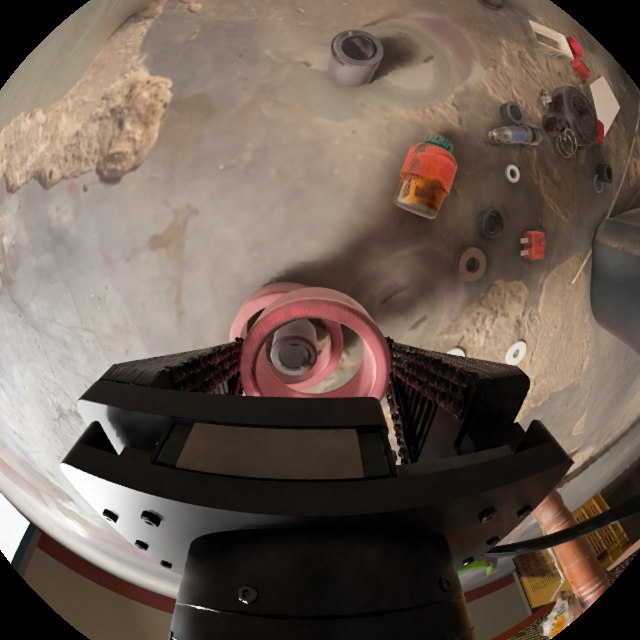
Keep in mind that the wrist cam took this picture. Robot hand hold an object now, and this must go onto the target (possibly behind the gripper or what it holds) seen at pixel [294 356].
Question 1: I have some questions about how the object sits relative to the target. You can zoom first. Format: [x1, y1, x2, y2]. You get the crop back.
[180, 230, 380, 430]
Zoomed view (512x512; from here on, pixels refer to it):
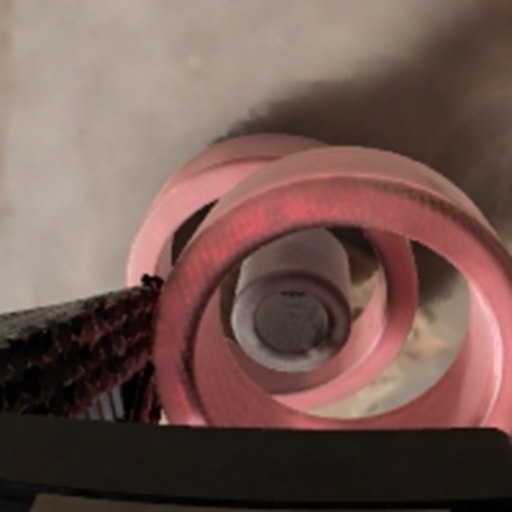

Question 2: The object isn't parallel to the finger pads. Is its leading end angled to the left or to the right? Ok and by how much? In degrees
0°

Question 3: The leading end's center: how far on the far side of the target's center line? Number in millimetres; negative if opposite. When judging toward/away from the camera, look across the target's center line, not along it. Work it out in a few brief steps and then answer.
Leading end at [345, 309], target at [291, 324]
Gap along the axis ≈ 9.7 mm
Pushed straight on, it lands at [343, 287]
Its miss has a component of 37.3 px nearer to the camera
Scale that way ≈ 3.8 px/mm
Offset = 37.3 / 3.8 = 9.8 mm
Final answer: -9.8

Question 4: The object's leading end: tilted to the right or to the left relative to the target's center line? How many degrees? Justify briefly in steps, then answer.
Leading end at [345, 309]
20 mm back along its center line: [345, 351]
If it were straight, that would be at [348, 363]
The difference has a component of 2.7 px to the left
At about 5.37 px/mm, that's 2.7 / 5.37 = 0.5 mm
Its back end leans asin(0.5 / 20) = 1° that way, so its leading end points to the right
Final answer: right, 1°

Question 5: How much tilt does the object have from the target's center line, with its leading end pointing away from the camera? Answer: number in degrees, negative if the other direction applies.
+7

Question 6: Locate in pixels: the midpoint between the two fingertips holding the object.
[345, 315]

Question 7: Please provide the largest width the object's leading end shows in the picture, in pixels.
325 px

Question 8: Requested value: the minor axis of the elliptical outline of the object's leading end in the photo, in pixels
299 px

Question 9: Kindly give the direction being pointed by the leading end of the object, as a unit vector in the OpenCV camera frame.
[-0.03, -0.29, 0.96]
